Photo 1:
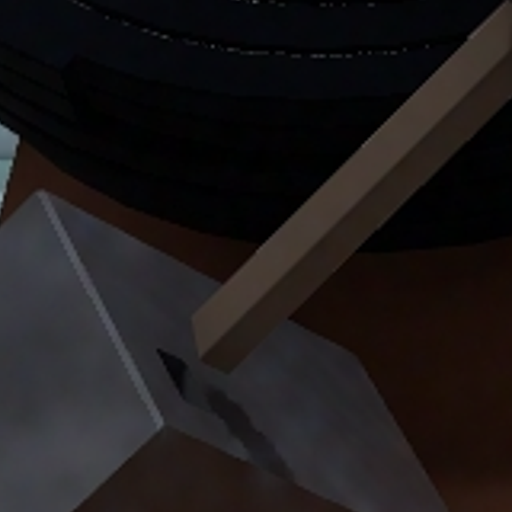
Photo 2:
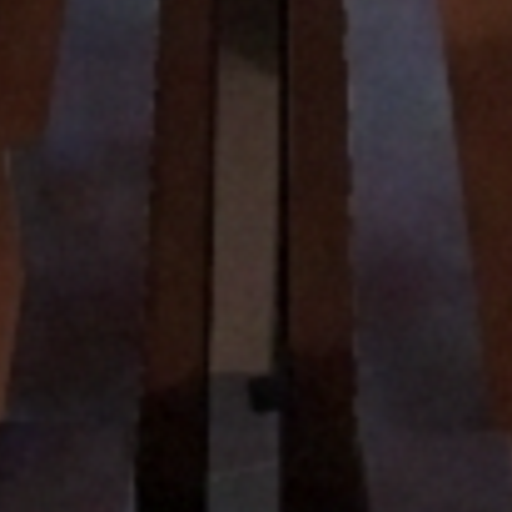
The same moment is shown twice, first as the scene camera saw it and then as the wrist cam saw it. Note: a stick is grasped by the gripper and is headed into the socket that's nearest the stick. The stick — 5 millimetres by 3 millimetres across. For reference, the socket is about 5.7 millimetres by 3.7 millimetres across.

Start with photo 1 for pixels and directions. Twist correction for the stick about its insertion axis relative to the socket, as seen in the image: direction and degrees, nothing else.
counterclockwise 13°

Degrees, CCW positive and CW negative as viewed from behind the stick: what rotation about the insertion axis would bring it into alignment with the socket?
13°

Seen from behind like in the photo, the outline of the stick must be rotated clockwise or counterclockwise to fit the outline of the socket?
counterclockwise

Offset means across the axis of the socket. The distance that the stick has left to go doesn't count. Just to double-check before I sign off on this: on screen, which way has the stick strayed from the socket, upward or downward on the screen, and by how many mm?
Upward, 1 mm

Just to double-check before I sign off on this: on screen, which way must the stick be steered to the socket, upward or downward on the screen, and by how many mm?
Downward, 1 mm

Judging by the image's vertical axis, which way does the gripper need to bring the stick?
Down

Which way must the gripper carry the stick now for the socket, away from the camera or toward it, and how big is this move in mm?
Toward the camera, 4 mm.

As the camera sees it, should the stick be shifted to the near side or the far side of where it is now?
the near side

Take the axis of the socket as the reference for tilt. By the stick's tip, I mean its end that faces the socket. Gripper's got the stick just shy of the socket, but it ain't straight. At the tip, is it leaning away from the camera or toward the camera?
Away
